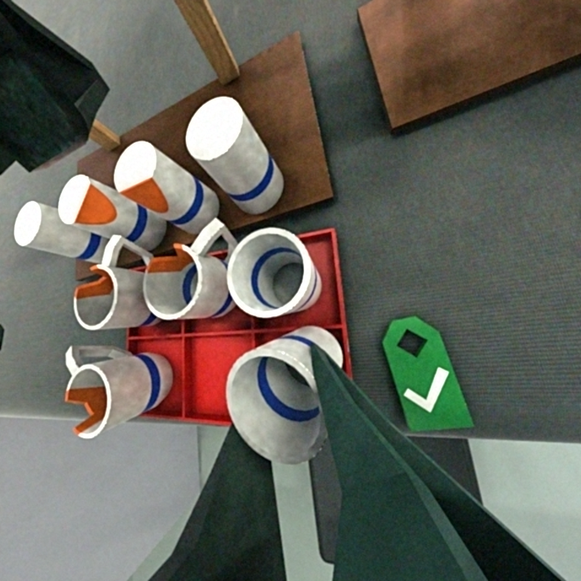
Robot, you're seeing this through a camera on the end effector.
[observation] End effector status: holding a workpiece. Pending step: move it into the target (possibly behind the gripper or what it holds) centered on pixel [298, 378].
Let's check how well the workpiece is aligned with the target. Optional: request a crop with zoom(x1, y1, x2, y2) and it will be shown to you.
zoom(170, 220, 470, 520)
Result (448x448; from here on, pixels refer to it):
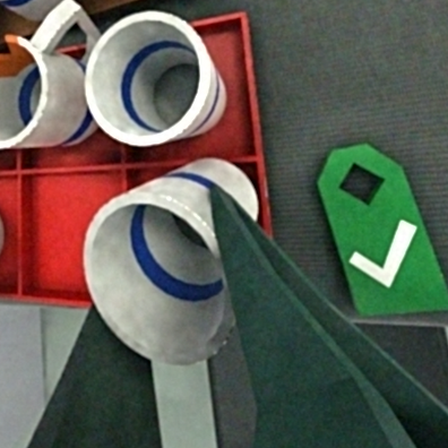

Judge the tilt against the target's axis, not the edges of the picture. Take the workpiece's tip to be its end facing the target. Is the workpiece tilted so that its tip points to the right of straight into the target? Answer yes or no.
yes

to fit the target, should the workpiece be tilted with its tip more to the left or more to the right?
left

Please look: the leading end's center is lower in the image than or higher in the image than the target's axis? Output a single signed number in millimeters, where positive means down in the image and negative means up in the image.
-20

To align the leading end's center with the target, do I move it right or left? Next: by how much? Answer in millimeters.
13 mm left

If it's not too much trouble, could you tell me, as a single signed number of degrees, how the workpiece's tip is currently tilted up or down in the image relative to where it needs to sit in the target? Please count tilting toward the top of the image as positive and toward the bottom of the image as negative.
+8.1°

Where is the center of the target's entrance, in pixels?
(192, 236)

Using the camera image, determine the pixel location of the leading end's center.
(213, 201)

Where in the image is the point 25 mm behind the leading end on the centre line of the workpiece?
(197, 221)

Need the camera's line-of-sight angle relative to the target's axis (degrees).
23.6

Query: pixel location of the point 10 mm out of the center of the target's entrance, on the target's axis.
(187, 243)

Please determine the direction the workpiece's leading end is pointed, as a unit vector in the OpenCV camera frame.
[0.39, -0.04, 0.92]

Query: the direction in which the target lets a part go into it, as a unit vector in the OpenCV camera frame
[0.30, 0.10, 0.95]

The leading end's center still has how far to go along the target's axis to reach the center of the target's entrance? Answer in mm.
6 mm

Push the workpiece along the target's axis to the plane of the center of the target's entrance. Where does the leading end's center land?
(215, 198)

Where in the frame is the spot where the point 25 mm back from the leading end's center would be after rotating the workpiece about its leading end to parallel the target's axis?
(202, 213)

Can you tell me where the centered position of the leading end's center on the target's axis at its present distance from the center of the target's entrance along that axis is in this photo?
(189, 240)

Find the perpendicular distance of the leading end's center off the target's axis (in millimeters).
24
